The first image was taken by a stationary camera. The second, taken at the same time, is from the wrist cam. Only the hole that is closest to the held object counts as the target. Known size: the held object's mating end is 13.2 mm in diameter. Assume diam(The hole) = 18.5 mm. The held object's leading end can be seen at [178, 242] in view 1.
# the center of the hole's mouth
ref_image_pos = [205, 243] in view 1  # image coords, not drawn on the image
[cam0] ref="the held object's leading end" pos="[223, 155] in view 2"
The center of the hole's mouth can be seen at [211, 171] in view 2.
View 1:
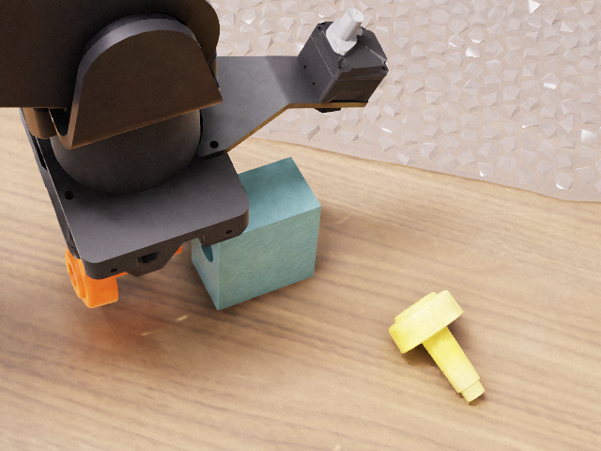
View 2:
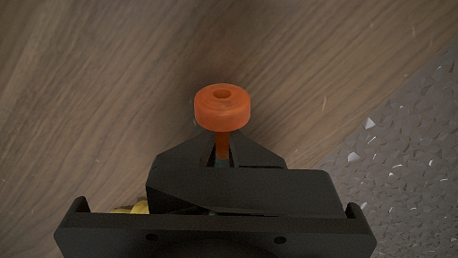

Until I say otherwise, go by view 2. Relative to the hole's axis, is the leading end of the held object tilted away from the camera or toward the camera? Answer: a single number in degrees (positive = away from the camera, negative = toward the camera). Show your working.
If it were straight, the held object would be seen about 47° from end-on
It's seen about 46° from end-on
Its tail end leans 47 - 46 = 1° toward the camera, so its leading end points away from the camera
Final answer: 1

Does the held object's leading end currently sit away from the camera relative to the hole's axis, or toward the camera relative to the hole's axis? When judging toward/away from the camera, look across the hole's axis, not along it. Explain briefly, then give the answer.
View 2: leading end at [223, 155], hole at [211, 171]
View 1: leading end at [178, 242], hole at [205, 243]
Let g be the gap along the axis, d the offset away from view 2's camera, and s the offset to the right in view 2
s ≈ 8.7 mm
In view 2 it looks 10.2 mm out along the axis: 0.69 g + 0.72 d - 0.02 s = 10.2
In view 1 it looks 11.1 mm out along the axis: 0.97 g + 0.19 d + 0.13 s = 11.1
Solving: g = 9.2 mm, d = 5.6 mm
Final answer: away

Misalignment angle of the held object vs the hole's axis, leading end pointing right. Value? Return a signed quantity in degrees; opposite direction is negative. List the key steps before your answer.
Leading end at [223, 155]
50 mm back along its center line: [222, 93]
If it were straight, that would be at [220, 92]
The difference has a component of 1.4 px right
At about 1.71 px/mm, that's 1.4 / 1.71 = 0.8 mm
Its tail end leans asin(0.8 / 50) = 1° that way, so its leading end points left
Final answer: -1

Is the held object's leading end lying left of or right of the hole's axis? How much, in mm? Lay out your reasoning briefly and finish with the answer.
Leading end at [223, 155], hole at [211, 171]
Gap along the axis ≈ 9.2 mm
Pushed straight in, it lands at [223, 164]
Its miss has a component of 12.3 px right
Scale that way ≈ 1.42 px/mm
Offset = 12.3 / 1.42 = 8.7 mm
Final answer: right, 8.7 mm

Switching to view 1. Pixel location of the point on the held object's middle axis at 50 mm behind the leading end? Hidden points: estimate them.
[72, 274]

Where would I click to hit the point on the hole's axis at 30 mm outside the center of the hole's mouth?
[142, 264]

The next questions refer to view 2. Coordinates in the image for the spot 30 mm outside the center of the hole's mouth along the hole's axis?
[209, 137]

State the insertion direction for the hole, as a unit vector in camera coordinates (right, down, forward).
[0.02, 0.79, 0.61]

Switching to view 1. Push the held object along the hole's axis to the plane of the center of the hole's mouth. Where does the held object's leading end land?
[197, 235]
